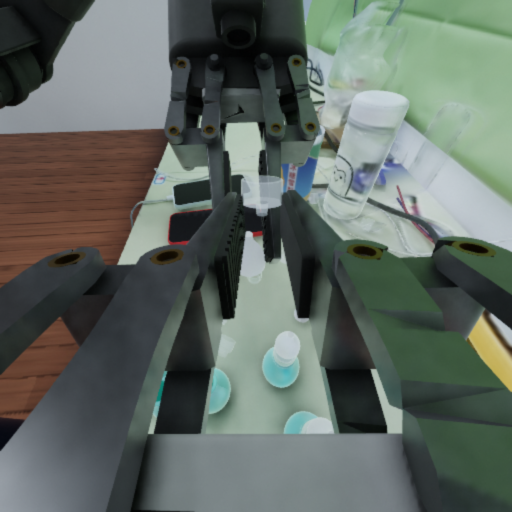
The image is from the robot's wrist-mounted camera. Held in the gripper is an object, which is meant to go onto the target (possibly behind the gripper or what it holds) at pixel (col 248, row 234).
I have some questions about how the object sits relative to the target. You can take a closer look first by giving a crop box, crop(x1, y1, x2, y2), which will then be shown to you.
crop(210, 150, 310, 250)
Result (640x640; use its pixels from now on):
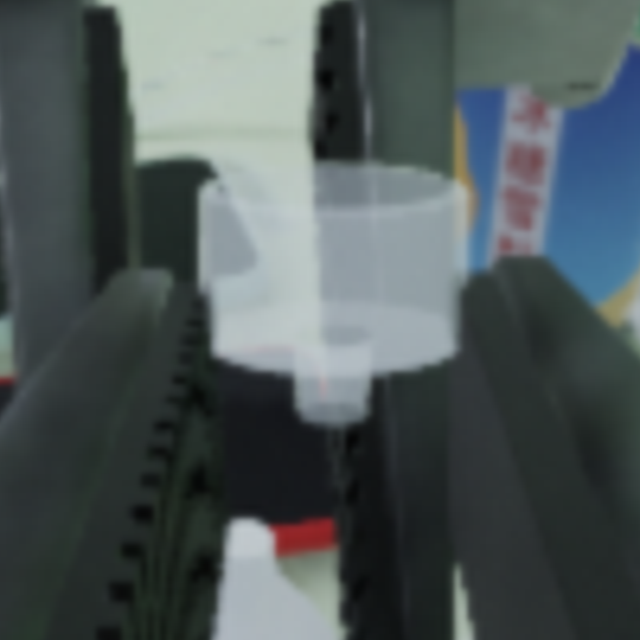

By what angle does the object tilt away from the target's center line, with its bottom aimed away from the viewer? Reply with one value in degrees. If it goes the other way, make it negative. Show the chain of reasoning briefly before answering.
If it were straight, the object would be seen about 50° from end-on
It's seen about 71° from end-on
Its rear end leans 71 - 50 = 21° away from the viewer, so its bottom points toward the viewer
Final answer: -21
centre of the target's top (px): [245, 538]
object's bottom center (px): [332, 413]
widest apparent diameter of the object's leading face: 70 px
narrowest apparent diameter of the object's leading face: 23 px
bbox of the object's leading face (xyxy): [297, 402, 367, 425]
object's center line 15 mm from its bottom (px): [334, 213]
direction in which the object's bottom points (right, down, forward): [0.00, 0.87, 0.49]
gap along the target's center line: 12.2 mm
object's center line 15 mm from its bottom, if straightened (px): [336, 244]
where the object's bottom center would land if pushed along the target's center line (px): [329, 527]
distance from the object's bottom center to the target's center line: 7.1 mm
